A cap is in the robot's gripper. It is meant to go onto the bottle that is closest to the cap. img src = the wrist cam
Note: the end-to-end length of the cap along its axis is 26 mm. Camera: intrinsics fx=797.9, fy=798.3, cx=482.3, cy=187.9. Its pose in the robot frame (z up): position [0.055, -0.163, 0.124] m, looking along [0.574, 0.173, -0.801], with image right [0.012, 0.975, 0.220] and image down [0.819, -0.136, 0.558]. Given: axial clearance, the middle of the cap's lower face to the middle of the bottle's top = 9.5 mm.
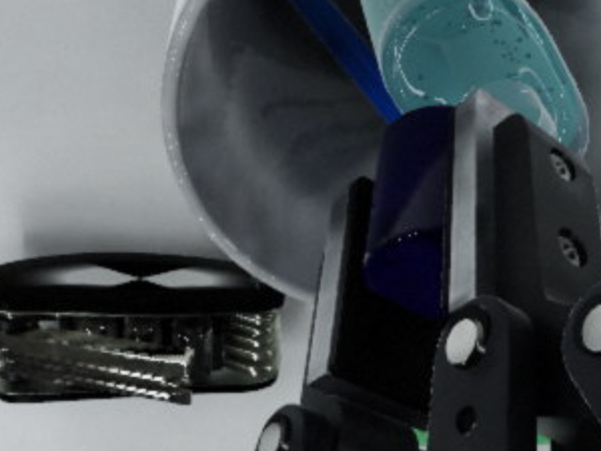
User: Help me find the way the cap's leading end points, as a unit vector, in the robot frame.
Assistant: [-0.23, 0.21, -0.95]
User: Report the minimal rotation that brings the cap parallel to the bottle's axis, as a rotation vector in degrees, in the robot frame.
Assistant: [-13, -13, 0]
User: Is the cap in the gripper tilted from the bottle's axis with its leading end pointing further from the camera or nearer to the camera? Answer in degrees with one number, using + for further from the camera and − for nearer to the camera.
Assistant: -9
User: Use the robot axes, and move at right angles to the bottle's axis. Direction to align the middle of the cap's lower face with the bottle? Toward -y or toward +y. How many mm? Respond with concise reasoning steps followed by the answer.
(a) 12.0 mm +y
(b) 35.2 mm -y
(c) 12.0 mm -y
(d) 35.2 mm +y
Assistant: Move to the right ≈ 11.3 mm, along [-0.31, 0.95, 0.00]
Move further from the camera ≈ 4.1 mm, along [0.95, 0.31, 0.00]
y: 11.3 × 0.95 + 4.1 × 0.31 = 12.0 mm
Answer: a
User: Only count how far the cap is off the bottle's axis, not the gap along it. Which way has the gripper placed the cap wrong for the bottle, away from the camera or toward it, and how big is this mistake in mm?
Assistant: Toward the camera, 4.1 mm.
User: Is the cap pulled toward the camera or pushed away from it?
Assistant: pulled
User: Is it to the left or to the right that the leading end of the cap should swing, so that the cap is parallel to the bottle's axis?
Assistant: Left
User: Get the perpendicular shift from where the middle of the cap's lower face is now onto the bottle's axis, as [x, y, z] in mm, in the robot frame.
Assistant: [0.4, 12.0, 0.0]
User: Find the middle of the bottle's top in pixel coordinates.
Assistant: [500, 118]
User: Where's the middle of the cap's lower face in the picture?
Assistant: [445, 152]
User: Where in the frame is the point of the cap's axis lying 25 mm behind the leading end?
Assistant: [440, 271]
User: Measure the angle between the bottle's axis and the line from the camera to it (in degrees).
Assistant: 33°
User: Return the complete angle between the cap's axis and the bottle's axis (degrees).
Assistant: 18°
